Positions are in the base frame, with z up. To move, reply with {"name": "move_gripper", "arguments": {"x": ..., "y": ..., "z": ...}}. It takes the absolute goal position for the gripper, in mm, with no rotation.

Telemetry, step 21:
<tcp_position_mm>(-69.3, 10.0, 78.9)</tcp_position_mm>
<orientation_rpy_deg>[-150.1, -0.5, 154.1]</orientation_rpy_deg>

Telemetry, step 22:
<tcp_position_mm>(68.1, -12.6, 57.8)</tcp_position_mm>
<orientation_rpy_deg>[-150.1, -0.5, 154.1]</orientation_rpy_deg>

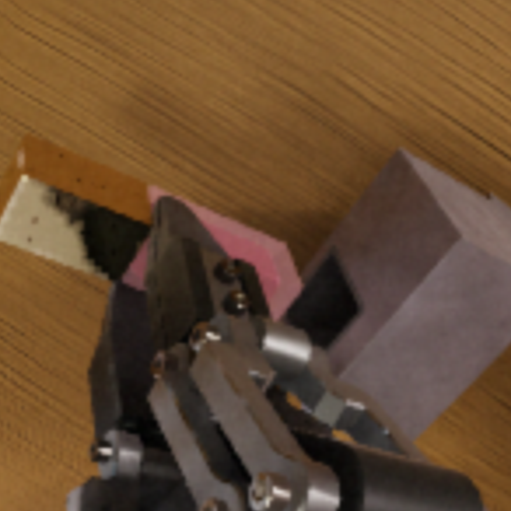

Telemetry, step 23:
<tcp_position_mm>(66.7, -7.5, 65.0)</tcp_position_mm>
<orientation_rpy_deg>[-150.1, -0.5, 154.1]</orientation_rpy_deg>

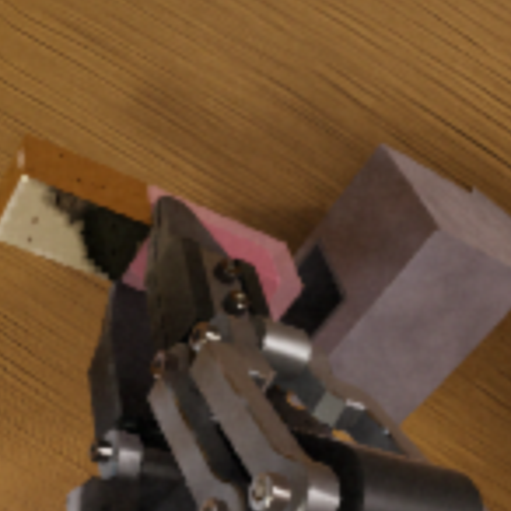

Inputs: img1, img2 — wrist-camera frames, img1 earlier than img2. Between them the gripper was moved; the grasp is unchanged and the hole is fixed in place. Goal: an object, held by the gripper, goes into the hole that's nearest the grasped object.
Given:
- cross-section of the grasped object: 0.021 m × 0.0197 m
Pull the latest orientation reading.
[-150.1, -0.5, 154.1]
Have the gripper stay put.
{"name": "move_gripper", "arguments": {"x": 66.7, "y": -7.5, "z": 65.0}}
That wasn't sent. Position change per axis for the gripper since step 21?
(136.0, -17.5, -13.9)
